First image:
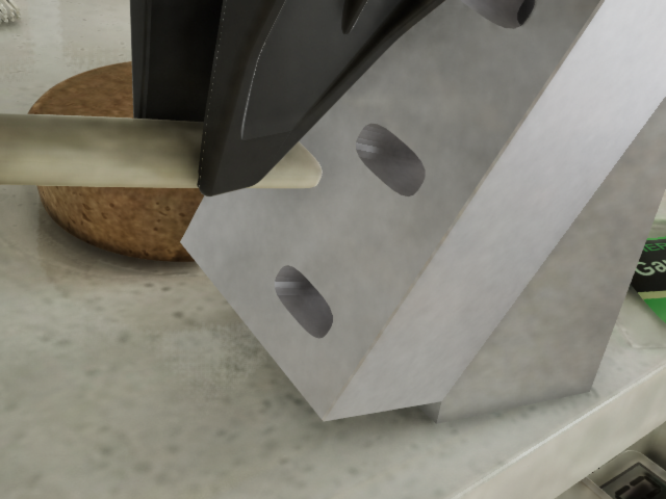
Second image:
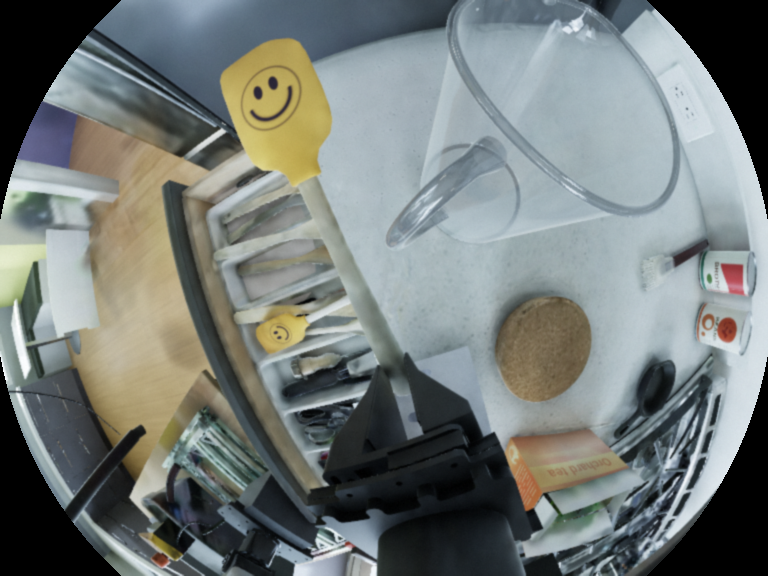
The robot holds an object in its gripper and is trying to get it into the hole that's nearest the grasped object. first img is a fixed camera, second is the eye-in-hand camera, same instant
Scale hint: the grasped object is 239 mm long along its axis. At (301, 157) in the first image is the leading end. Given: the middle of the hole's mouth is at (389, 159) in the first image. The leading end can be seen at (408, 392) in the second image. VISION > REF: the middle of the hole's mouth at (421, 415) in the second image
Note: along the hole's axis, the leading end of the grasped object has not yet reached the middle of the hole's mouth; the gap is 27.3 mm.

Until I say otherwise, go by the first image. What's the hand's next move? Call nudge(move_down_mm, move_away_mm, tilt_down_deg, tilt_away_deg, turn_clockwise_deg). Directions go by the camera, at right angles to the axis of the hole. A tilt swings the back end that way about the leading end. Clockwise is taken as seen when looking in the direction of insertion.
nudge(-3.1, -0.7, -6, -3, 0)

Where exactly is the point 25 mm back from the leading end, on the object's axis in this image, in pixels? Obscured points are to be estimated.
(199, 153)

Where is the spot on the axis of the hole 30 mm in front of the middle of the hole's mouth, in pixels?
(297, 140)

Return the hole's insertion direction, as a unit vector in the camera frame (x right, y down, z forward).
[0.66, 0.04, 0.75]

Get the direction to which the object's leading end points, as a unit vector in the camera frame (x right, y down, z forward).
[0.71, -0.05, 0.70]

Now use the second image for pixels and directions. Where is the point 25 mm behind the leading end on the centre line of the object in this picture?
(395, 367)

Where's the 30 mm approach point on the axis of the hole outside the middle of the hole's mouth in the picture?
(408, 393)

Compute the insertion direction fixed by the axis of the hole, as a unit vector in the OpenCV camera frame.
[0.39, 0.80, 0.45]

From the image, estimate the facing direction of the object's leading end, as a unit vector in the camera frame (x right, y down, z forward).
[0.38, 0.86, 0.34]

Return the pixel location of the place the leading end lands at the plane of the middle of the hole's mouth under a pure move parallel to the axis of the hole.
(420, 412)

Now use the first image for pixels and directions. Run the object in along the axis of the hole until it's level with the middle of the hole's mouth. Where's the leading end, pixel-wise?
(384, 172)
